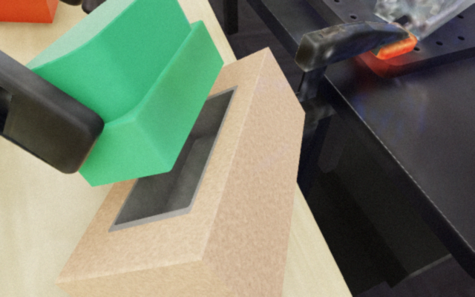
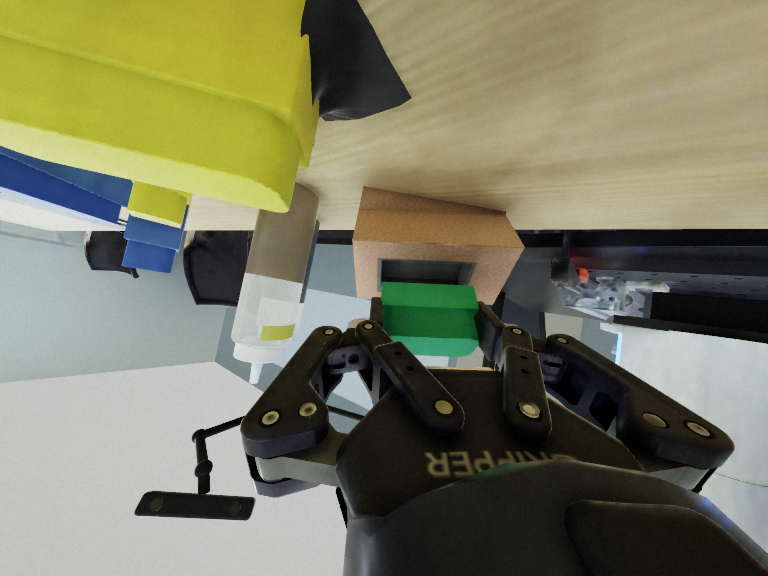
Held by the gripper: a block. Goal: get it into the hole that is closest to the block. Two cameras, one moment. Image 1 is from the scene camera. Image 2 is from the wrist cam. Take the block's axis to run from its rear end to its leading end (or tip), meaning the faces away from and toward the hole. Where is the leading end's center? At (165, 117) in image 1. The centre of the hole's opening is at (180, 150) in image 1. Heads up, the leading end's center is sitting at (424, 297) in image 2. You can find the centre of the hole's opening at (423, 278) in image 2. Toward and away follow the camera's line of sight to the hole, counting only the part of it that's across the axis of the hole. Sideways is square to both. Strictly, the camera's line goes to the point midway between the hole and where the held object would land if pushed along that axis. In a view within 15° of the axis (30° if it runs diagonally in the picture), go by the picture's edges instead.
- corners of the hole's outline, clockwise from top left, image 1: (174, 113), (234, 88), (189, 206), (113, 225)
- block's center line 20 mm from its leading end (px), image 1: (134, 69)
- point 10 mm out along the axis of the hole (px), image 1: (164, 130)
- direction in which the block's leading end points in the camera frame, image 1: [0.41, 0.74, 0.53]
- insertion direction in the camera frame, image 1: [0.50, 0.71, 0.50]
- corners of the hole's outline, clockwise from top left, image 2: (381, 259), (472, 263), (460, 294), (380, 291)
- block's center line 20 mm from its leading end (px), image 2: (426, 321)
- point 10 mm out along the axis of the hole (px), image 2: (424, 288)
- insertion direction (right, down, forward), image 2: [0.04, -0.73, 0.69]
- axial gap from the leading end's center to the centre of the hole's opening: 15.0 mm
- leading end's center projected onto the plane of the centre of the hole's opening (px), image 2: (422, 282)
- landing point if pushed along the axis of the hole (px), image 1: (189, 147)
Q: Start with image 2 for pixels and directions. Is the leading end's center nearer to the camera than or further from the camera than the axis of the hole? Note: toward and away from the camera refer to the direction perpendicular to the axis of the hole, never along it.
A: further
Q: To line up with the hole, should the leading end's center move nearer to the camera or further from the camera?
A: nearer
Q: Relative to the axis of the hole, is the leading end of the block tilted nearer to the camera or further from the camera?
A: nearer
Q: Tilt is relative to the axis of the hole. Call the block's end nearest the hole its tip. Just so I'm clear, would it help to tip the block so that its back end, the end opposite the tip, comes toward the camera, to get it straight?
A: Yes
